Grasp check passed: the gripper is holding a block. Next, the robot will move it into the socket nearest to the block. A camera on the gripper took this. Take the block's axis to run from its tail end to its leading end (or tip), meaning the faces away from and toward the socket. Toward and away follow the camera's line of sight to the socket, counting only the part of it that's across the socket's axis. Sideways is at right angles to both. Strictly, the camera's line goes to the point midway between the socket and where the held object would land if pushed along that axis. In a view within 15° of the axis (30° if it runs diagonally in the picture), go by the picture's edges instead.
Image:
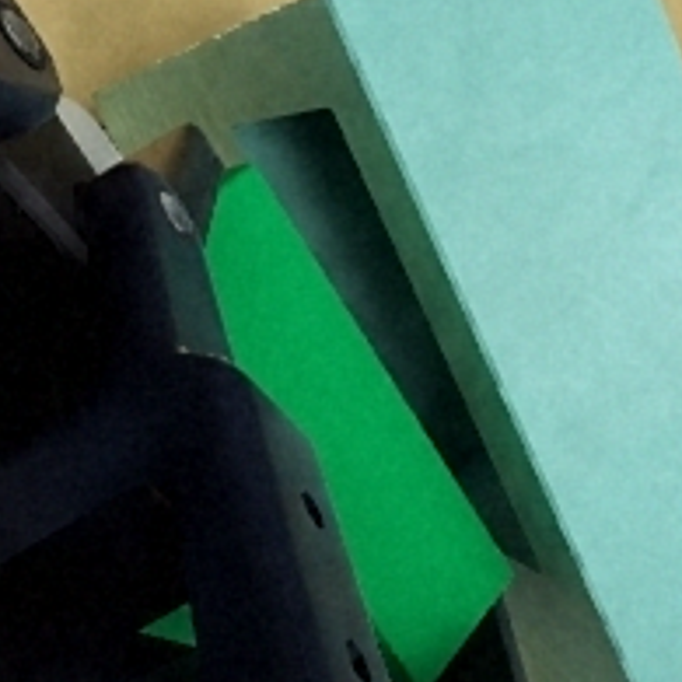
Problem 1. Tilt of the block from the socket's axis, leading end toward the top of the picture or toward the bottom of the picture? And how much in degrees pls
10° up
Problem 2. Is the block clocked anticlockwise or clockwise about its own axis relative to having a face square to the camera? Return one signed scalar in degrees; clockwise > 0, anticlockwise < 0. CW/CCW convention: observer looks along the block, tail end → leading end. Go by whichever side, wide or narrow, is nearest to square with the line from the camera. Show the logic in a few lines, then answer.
Across its leading end, its midline runs from (193, 177) to (438, 554)
Square to the camera, that would run from (162, 204) to (492, 556)
So it's rolled about 24° clockwise
Answer: 24
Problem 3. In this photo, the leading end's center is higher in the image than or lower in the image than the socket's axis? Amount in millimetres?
0.6 mm lower
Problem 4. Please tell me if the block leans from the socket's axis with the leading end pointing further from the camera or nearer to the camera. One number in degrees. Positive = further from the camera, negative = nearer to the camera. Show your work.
Leading end at (321, 374)
10 mm back along its center line: (269, 425)
If it were straight, that would be at (258, 415)
The difference has a component of 2.1 px nearer to the camera
At about 1.83 px/mm, that's 2.1 / 1.83 = 1.1 mm
Its tail end leans asin(1.1 / 10) = 6° that way, so its leading end points further from the camera
Answer: 6
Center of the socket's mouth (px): (375, 334)
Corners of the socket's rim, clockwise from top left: (230, 126), (330, 106), (544, 576), (409, 504)
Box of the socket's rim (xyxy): [230, 106, 544, 576]
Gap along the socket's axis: 10.3 mm
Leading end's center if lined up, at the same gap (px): (315, 373)
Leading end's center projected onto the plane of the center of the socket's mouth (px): (382, 335)
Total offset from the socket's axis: 2.0 mm
